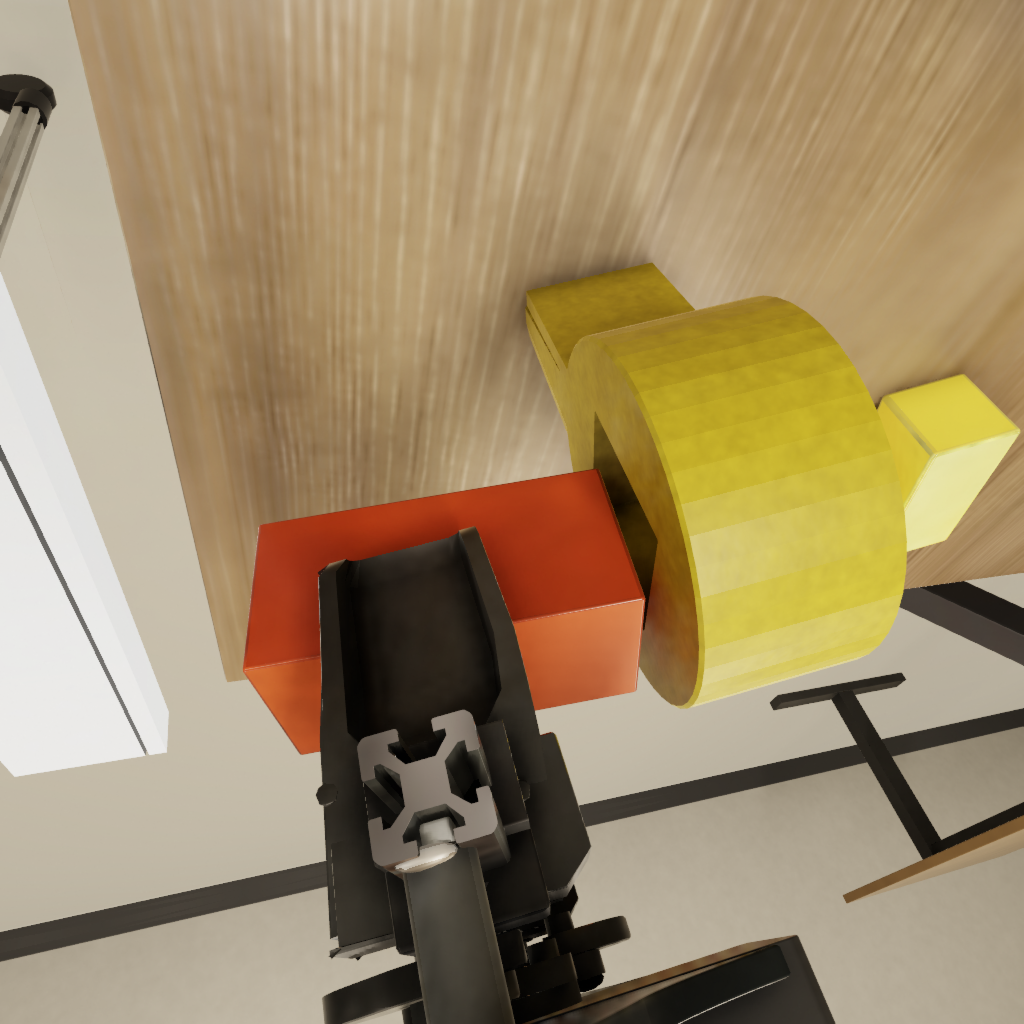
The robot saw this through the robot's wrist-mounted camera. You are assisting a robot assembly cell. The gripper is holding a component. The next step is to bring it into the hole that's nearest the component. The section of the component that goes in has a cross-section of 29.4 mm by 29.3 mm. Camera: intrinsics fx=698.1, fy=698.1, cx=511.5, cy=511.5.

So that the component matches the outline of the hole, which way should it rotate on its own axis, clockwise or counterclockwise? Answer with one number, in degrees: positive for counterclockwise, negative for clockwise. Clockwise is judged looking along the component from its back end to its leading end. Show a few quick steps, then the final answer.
Across its leading end, its midline runs from [598, 520] to [641, 650]
Matched to the hole, that would run from [598, 516] to [641, 654]
So it's rolled about 5° counterclockwise
Final answer: -5
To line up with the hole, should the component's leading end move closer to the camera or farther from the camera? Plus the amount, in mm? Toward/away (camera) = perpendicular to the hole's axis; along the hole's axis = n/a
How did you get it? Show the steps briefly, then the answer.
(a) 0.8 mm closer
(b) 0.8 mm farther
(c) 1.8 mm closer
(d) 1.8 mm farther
Leading end at [618, 580], hole at [619, 523]
Gap along the axis ≈ 3.5 mm
Pushed straight in, it lands at [636, 575]
Its miss has a component of 2.4 px closer to the camera
Scale that way ≈ 1.32 px/mm
Offset = 2.4 / 1.32 = 1.8 mm
Final answer: d
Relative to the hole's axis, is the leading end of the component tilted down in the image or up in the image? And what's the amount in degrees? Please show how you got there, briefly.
Leading end at [618, 580]
50 mm back along its center line: [338, 630]
If it were straight, that would be at [340, 655]
The difference has a component of 24.4 px up in the image
At about 5.82 px/mm, that's 24.4 / 5.82 = 4.2 mm
Its back end leans asin(4.2 / 50) = 5° that way, so its leading end points down in the image
Final answer: 5 degrees down
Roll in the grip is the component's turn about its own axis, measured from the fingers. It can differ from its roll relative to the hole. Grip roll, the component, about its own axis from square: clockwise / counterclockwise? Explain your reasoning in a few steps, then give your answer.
Across its leading end, its midline runs from [598, 520] to [641, 650]
Square in the fingers, that would run from [599, 512] to [640, 657]
So it's rolled about 10° counterclockwise
Final answer: counterclockwise
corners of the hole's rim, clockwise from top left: [594, 409], [657, 540], [644, 633], [592, 511]
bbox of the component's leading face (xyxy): [598, 465, 646, 693]
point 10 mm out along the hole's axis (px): [567, 537]
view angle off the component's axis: 80 degrees
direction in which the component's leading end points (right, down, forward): [0.98, -0.17, 0.05]
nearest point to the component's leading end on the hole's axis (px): [601, 528]
